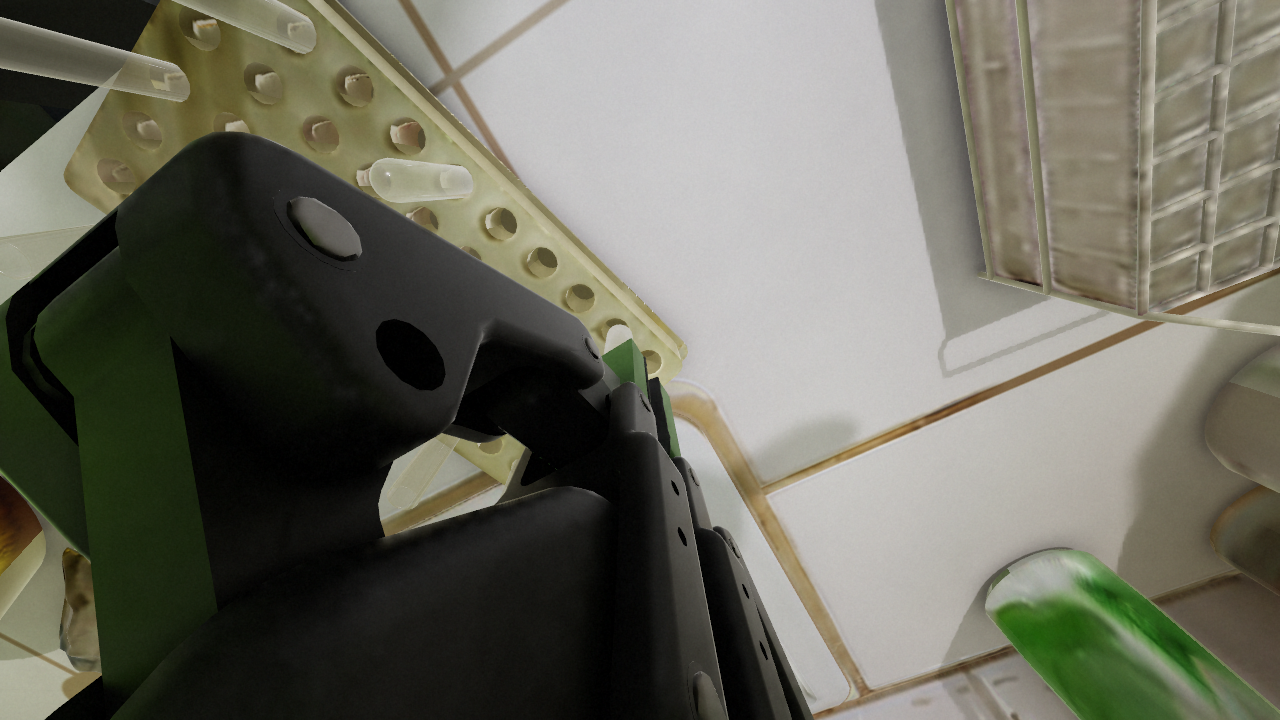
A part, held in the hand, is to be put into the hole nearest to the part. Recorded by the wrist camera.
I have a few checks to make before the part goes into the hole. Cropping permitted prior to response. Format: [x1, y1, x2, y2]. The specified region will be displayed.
[590, 280, 690, 380]
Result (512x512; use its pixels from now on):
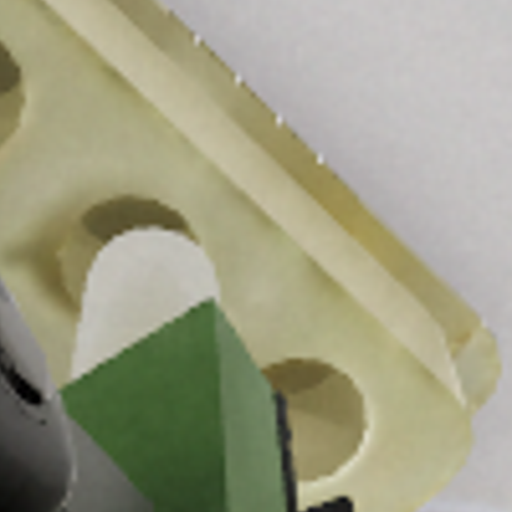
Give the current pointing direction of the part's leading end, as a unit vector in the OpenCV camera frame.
[-0.02, -0.39, 0.92]
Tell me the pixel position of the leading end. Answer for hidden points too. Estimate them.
[152, 288]
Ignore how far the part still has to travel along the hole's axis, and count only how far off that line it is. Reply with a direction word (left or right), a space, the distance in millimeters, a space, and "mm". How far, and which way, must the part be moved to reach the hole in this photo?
left 1.9 mm
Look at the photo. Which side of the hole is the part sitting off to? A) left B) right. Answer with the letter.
B
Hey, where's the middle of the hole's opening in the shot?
[131, 263]
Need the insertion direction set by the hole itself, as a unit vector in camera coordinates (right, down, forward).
[-0.04, -0.40, 0.92]
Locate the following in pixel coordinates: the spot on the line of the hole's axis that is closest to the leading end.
[131, 269]
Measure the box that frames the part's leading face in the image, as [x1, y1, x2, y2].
[87, 226, 217, 350]
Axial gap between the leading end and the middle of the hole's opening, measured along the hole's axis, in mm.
1.4 mm
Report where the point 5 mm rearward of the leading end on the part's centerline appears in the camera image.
[150, 309]
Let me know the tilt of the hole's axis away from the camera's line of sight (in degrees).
19°
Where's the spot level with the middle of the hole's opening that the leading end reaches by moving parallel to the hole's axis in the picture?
[152, 283]
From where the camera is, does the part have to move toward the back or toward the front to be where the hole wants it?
front
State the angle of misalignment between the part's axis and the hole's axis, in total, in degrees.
1°
